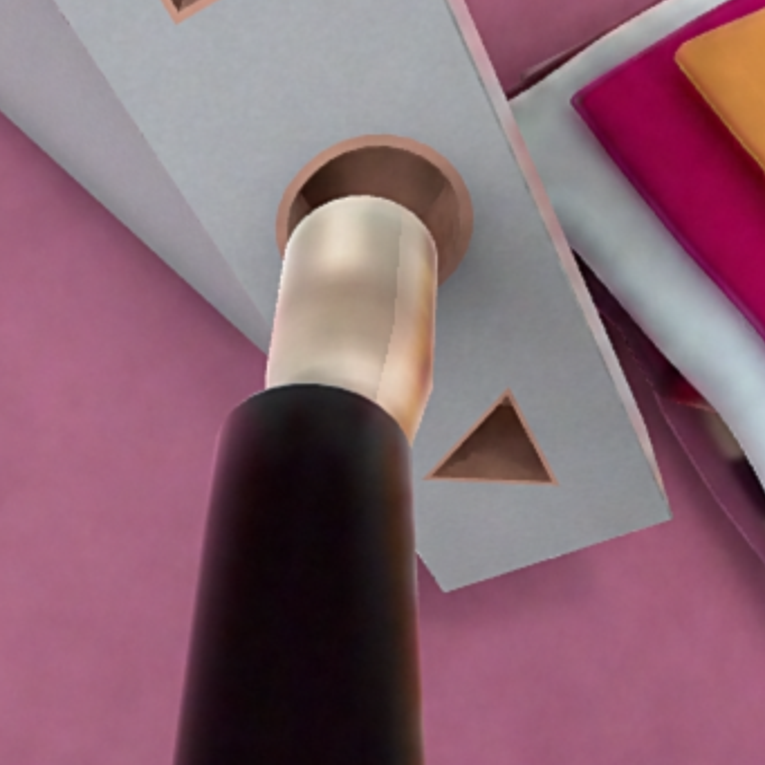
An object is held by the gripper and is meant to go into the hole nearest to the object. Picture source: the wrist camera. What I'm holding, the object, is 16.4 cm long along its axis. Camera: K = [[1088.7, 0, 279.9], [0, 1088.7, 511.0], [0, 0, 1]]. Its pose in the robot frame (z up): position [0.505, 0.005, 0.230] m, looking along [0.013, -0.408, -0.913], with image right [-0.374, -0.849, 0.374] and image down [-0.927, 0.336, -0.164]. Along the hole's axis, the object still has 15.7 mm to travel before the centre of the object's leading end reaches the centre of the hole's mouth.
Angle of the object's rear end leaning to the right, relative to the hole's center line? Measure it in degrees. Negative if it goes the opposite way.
-0.5
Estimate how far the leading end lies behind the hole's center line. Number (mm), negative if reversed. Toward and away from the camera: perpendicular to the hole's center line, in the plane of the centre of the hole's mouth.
-3.2
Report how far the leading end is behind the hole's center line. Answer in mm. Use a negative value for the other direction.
-3.2
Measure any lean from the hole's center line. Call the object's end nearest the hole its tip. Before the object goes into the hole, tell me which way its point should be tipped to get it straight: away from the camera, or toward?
Away
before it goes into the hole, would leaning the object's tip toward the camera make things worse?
yes
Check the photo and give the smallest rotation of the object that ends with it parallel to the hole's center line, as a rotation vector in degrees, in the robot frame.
[1, 1, 0]
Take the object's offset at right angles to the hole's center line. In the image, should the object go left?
No
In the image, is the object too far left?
Yes
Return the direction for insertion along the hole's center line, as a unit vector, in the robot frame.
[0.62, -0.57, -0.53]
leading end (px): (359, 259)
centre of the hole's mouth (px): (373, 228)
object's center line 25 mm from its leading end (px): (357, 357)
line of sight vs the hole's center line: 28.3 degrees
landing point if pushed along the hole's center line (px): (360, 210)
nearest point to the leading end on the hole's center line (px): (374, 277)
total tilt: 1.8 degrees
